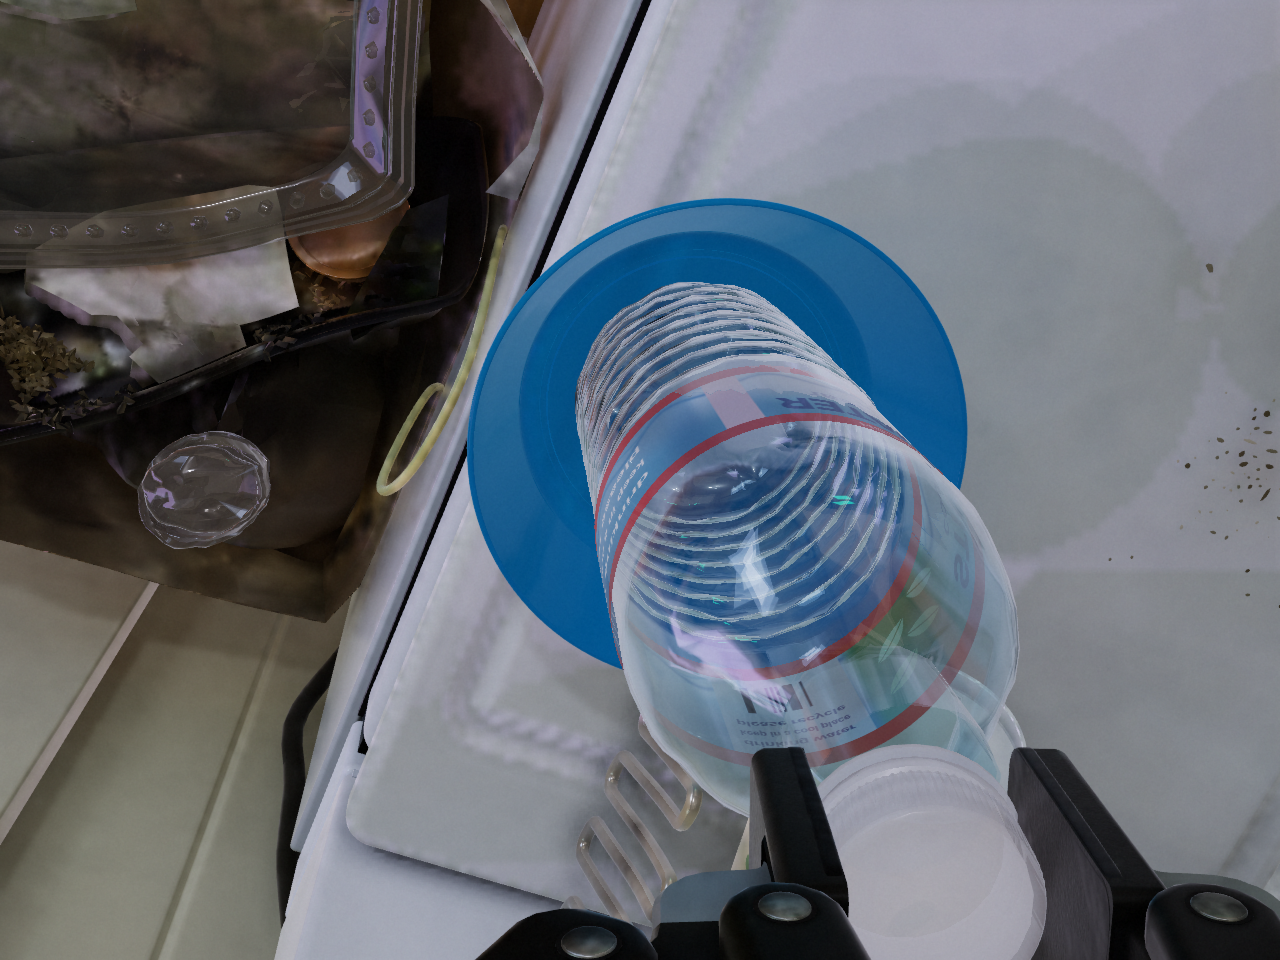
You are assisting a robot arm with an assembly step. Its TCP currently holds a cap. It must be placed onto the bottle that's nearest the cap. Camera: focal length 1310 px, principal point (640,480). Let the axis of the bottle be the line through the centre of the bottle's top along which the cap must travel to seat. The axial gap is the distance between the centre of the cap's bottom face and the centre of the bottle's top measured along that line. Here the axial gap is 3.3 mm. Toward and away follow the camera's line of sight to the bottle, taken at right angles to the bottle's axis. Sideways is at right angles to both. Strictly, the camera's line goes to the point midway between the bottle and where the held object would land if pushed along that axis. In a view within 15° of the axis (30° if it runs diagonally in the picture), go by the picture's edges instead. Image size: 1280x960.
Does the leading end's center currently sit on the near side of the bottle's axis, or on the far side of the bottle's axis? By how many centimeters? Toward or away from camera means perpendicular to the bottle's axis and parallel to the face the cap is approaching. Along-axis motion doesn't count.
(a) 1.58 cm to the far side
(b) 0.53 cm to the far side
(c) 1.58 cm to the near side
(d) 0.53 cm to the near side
b
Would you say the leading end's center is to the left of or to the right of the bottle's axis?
Left
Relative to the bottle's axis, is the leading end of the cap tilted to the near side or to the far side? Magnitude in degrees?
Far side, 9 deg
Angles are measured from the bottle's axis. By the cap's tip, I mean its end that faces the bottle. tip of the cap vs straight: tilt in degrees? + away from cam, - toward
+9°
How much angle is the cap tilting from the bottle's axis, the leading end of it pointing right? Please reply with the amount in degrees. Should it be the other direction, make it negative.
3
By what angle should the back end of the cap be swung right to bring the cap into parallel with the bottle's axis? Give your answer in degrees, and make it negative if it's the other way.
3
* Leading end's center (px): (906,850)
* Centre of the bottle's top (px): (905,792)
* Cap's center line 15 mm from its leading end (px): (931,915)
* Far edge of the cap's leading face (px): (955,942)
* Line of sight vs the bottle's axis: 36 deg
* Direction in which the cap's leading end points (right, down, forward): [0.01, -0.21, 0.98]
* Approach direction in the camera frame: [-0.11, -0.31, 0.94]
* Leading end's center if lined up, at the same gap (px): (913,806)
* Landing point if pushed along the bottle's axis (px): (899,835)
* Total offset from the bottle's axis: 0.63 cm
